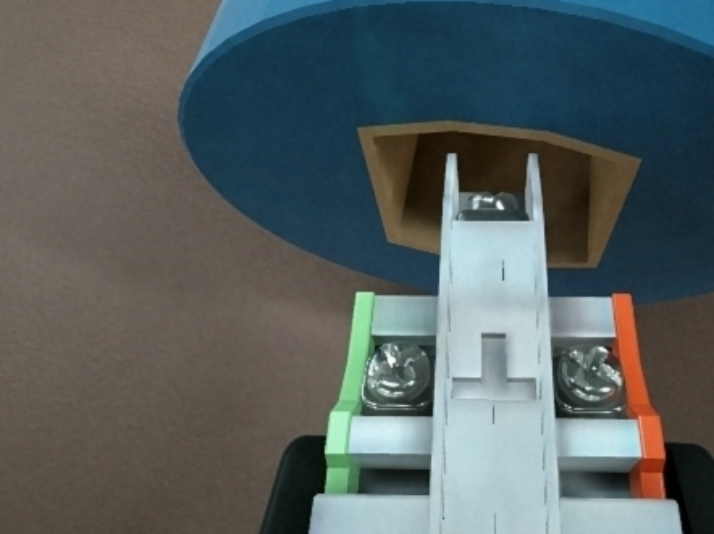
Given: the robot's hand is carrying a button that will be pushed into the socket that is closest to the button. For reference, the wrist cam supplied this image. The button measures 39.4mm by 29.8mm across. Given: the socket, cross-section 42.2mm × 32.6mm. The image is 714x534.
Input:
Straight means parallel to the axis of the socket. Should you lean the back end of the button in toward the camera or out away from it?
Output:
away

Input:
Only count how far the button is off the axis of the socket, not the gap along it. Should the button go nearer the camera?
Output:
No

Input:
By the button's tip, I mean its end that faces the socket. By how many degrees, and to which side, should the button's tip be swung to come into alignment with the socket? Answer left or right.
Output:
6 degrees, right

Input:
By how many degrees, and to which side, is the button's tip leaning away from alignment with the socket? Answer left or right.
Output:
6 degrees, left

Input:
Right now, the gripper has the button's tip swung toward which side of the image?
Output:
Left
